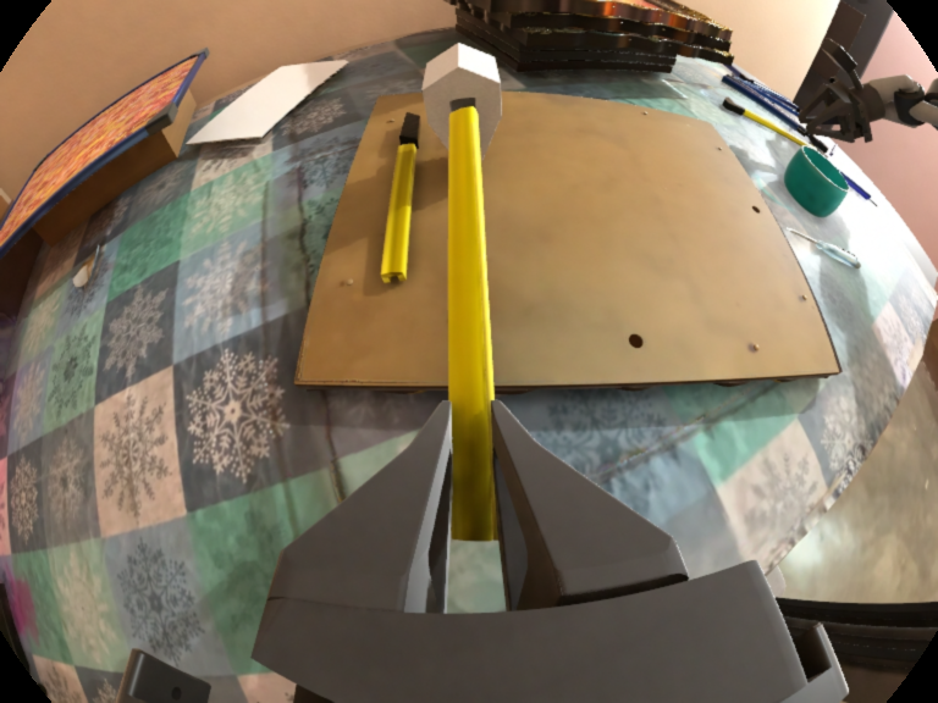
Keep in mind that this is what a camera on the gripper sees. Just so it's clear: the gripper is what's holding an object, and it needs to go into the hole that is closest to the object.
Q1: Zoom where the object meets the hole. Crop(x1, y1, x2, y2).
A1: crop(410, 40, 540, 170)
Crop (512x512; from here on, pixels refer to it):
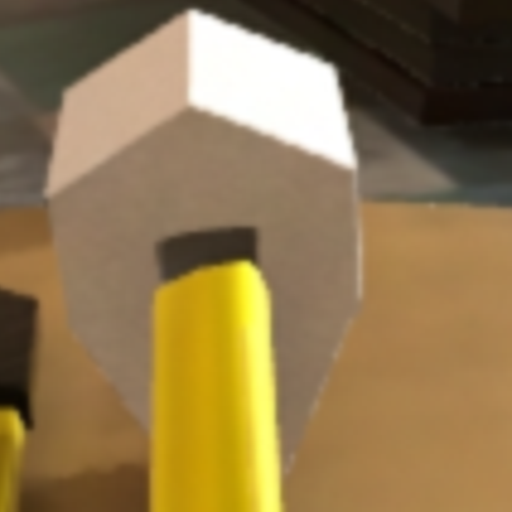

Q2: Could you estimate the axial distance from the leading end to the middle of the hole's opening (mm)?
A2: 27 mm

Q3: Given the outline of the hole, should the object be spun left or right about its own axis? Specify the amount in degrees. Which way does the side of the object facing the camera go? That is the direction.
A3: Right, 17°

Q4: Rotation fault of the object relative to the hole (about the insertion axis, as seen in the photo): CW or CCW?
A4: CCW

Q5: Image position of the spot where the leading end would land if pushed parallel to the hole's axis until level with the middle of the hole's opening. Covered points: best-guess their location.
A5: [207, 203]

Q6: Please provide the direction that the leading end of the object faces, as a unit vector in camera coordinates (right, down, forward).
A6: [-0.02, -0.96, 0.28]

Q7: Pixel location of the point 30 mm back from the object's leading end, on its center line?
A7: [212, 447]

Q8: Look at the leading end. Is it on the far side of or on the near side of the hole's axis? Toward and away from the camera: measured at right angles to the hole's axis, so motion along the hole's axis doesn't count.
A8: Near side

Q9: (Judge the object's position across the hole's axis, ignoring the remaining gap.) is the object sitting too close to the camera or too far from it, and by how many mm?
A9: too close to the camera, 8 mm

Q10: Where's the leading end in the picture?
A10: [208, 289]

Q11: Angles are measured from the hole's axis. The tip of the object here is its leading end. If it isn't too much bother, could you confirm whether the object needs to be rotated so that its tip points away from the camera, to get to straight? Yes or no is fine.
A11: Yes

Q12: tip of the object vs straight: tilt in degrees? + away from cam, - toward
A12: -9°

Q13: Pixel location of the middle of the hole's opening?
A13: [208, 253]

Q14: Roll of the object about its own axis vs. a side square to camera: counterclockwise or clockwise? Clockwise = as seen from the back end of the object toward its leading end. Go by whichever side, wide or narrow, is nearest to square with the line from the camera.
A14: Counterclockwise
